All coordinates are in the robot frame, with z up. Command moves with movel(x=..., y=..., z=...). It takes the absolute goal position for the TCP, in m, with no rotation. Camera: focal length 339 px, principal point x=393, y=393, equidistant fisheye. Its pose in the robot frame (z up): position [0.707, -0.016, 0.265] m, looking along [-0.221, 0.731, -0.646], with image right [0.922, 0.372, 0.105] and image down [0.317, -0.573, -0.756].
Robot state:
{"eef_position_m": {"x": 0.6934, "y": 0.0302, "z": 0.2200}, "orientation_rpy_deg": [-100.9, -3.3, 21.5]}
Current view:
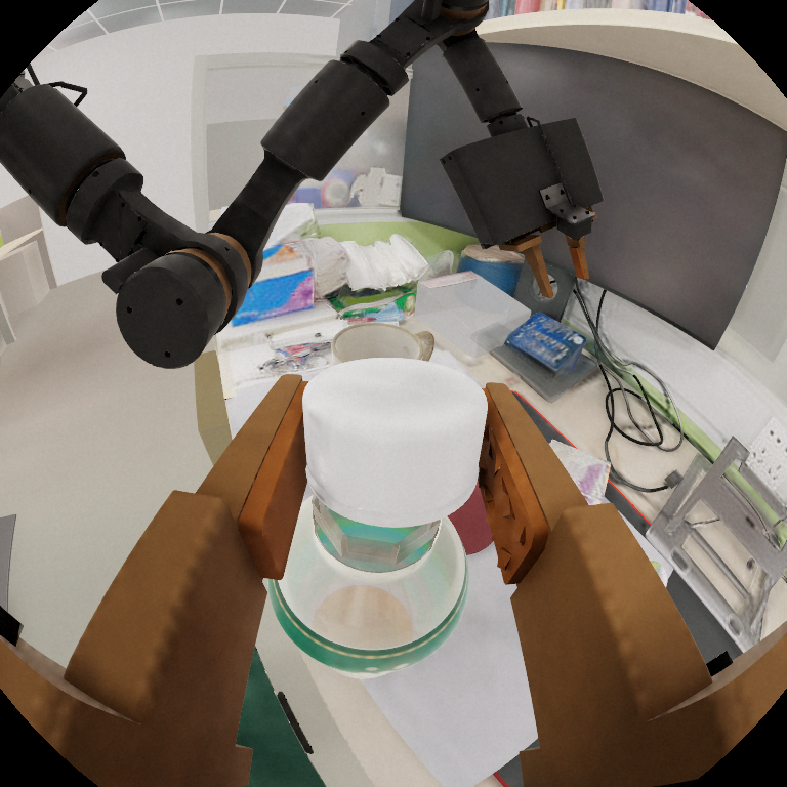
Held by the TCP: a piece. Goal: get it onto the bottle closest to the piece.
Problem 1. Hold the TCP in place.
movel(x=0.6934, y=0.0302, z=0.2200)

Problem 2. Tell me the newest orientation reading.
[-100.9, -3.3, 21.5]

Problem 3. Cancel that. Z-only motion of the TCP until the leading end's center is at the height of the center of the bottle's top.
movel(x=0.6934, y=0.0302, z=0.2156)
